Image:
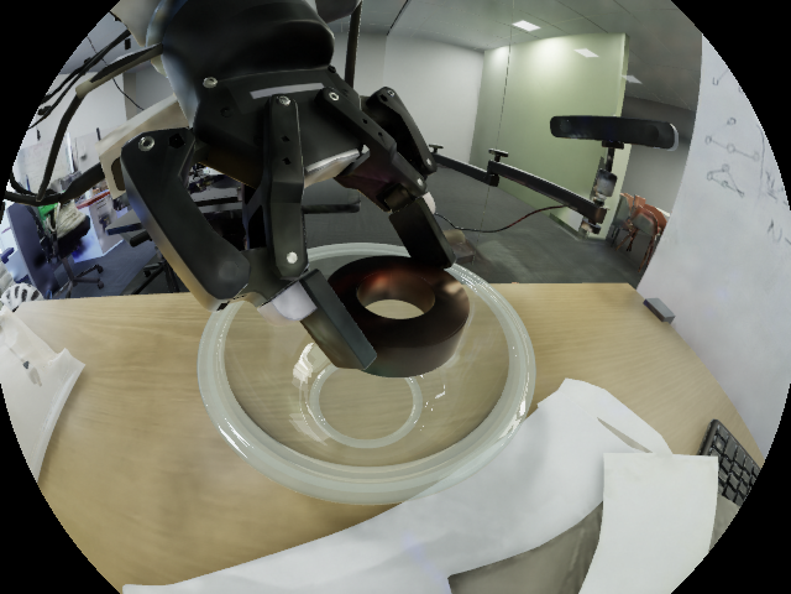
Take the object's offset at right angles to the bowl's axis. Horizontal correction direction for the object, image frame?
left
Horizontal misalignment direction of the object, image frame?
right
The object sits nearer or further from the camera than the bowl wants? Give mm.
Nearer, 8.1 mm.
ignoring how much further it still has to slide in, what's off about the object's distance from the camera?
it's too close
